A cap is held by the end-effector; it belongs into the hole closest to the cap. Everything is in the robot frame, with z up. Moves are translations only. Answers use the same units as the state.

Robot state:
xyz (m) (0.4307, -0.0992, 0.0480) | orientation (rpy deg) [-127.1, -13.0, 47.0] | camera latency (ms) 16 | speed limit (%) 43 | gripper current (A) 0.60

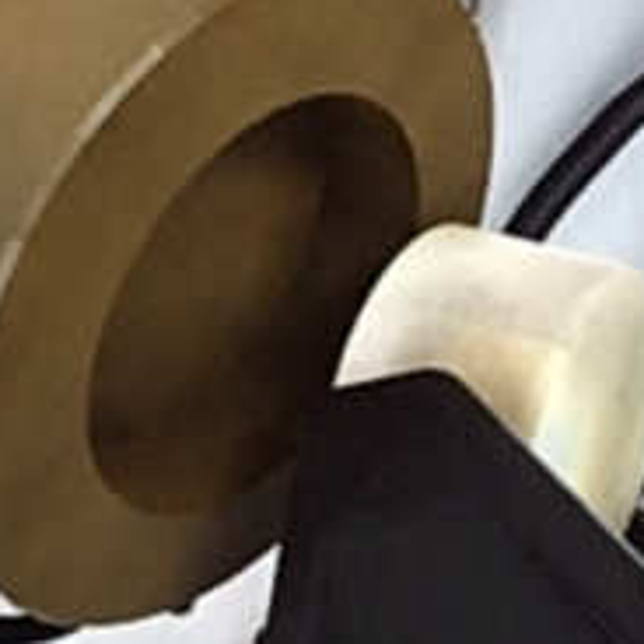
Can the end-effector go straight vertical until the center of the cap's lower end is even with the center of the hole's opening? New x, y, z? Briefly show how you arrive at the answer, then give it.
Now at (0.4307, -0.0992, 0.0480)
Move by (0.0000, 0.0000, -0.0054)
x: 0.4307 + 0.0000 = 0.4307
y: -0.0992 + 0.0000 = -0.0992
z: 0.0480 - 0.0054 = 0.0426
Final answer: (0.4307, -0.0992, 0.0426)
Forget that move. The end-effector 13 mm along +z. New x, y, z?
(0.4307, -0.0992, 0.0610)
